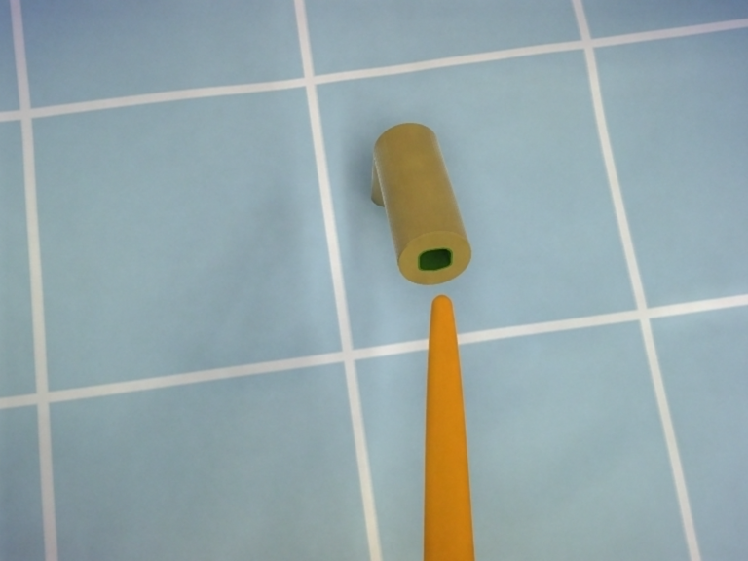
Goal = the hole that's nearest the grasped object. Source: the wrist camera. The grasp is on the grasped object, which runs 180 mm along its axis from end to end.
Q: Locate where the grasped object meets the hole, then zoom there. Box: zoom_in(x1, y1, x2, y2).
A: zoom_in(310, 200, 540, 430)
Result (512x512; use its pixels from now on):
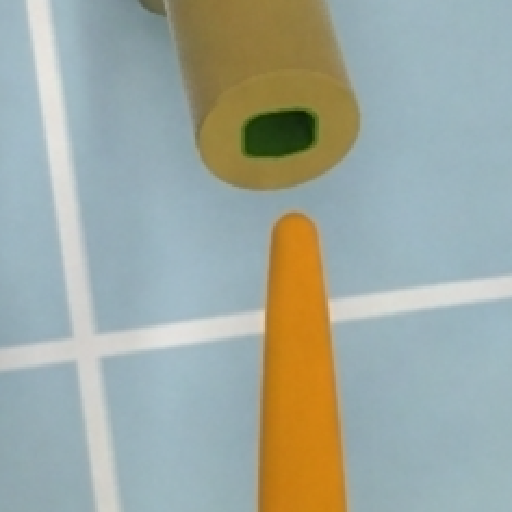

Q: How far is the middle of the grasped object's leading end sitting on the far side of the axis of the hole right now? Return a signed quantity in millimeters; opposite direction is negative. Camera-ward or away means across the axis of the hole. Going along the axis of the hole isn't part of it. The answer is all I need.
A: -2.7

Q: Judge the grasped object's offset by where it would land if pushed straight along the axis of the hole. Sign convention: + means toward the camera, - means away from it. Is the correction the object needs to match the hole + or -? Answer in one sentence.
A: The correction is -.

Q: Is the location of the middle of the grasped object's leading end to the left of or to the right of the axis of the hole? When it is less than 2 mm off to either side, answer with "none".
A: none

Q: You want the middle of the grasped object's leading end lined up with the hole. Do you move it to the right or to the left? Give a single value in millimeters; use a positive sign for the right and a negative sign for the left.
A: 0.6

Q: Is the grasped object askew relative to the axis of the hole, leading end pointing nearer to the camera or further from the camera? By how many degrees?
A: 4.4° nearer

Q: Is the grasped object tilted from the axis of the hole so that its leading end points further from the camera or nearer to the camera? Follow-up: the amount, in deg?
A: 4.4° nearer

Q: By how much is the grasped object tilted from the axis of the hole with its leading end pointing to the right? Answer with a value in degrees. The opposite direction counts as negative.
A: 10.8

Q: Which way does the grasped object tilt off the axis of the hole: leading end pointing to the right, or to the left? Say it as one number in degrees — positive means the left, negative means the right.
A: -10.8

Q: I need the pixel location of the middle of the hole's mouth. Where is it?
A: (279, 134)

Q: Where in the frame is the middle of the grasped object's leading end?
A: (294, 215)

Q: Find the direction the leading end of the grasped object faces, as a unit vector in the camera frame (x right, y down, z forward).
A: [0.03, -0.81, 0.58]

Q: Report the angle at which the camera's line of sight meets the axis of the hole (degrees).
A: 47.6

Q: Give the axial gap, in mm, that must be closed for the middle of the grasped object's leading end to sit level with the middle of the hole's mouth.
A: 12.4 mm

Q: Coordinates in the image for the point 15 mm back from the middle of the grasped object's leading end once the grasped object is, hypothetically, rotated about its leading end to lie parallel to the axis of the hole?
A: (328, 345)

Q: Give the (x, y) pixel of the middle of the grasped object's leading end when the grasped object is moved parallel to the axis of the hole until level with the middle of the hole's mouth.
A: (268, 118)

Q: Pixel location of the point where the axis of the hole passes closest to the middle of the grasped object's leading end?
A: (305, 231)

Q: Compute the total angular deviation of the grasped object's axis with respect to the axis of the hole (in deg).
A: 11.6
